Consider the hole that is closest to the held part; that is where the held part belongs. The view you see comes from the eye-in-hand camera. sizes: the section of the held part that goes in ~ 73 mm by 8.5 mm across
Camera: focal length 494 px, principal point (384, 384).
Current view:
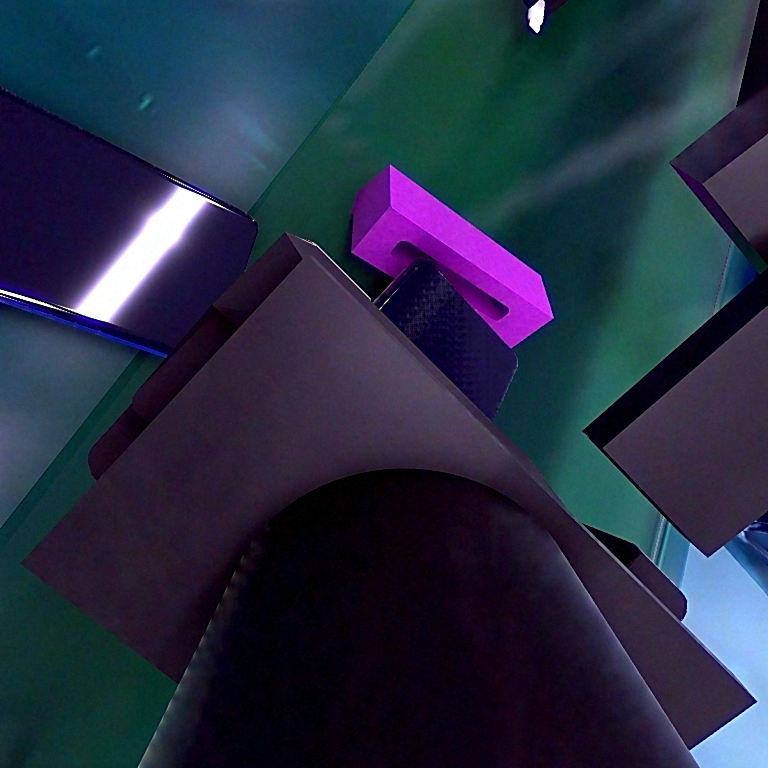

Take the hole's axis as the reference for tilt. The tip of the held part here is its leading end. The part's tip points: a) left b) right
b
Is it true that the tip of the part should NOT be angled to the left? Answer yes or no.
no
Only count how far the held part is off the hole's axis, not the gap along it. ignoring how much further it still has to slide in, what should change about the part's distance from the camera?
make it closer
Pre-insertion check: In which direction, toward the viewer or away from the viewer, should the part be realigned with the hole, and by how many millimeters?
Toward the viewer, 3.2 mm
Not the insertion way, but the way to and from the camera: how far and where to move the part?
3.2 mm closer to the camera
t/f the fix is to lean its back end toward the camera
false
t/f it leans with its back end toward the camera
true
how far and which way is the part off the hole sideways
5.1 mm right
